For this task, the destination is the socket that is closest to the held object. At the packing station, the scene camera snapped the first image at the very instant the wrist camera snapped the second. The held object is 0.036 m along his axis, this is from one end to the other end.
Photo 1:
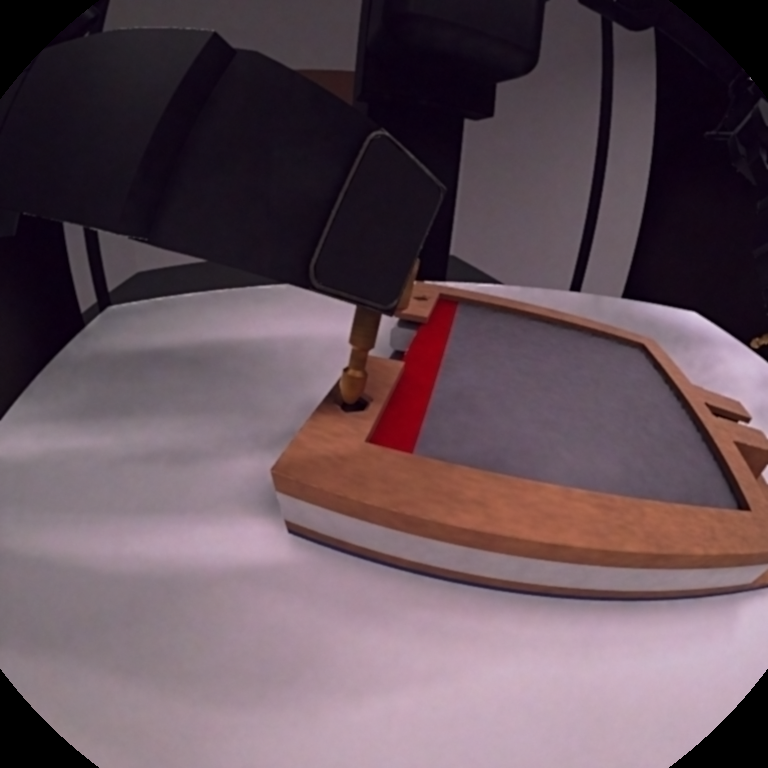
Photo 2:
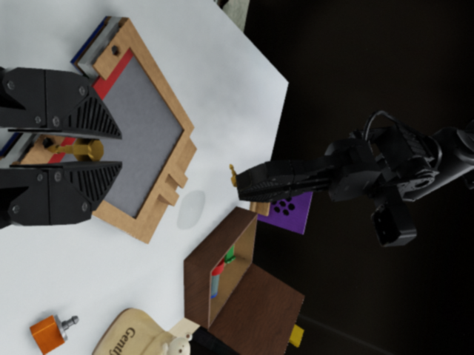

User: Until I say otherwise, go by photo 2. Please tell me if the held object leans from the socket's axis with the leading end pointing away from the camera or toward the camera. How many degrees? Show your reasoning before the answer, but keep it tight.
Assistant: Leading end at (48, 149)
30 mm back along its center line: (88, 149)
If it were straight, that would be at (80, 159)
The difference has a component of 6.4 px away from the camera
At about 1.31 px/mm, that's 6.4 / 1.31 = 4.9 mm
Its back end leans asin(4.9 / 30) = 9° that way, so its leading end points toward the camera
Final answer: toward, 9°
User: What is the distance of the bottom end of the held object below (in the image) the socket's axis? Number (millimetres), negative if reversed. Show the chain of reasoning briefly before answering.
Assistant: Leading end at (48, 149), socket at (49, 143)
Gap along the axis ≈ 2.4 mm
Pushed straight in, it lands at (46, 148)
Its miss has a component of 5.7 px down in the image
Scale that way ≈ 1.49 px/mm
Offset = 5.7 / 1.49 = 3.8 mm
Final answer: 3.8
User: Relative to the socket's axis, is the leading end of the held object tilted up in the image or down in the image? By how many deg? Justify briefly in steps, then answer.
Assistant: Leading end at (48, 149)
30 mm back along its center line: (88, 149)
If it were straight, that would be at (80, 159)
The difference has a component of 11.6 px up in the image
At about 1.56 px/mm, that's 11.6 / 1.56 = 7.4 mm
Its back end leans asin(7.4 / 30) = 14° that way, so its leading end points down in the image
Final answer: down, 14°
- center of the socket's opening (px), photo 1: (353, 400)
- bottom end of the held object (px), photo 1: (349, 402)
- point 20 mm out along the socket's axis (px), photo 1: (354, 327)
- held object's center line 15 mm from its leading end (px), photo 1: (362, 341)
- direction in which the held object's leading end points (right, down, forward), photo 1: [-0.23, 0.92, 0.32]
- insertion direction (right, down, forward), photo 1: [-0.06, 0.83, 0.56]
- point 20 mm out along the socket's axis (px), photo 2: (69, 149)
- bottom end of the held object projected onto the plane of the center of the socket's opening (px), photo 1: (349, 410)
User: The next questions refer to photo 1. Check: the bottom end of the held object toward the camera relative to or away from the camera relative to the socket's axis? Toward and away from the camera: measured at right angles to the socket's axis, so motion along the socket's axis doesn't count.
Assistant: toward
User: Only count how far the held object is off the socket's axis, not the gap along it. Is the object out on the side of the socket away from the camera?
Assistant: No
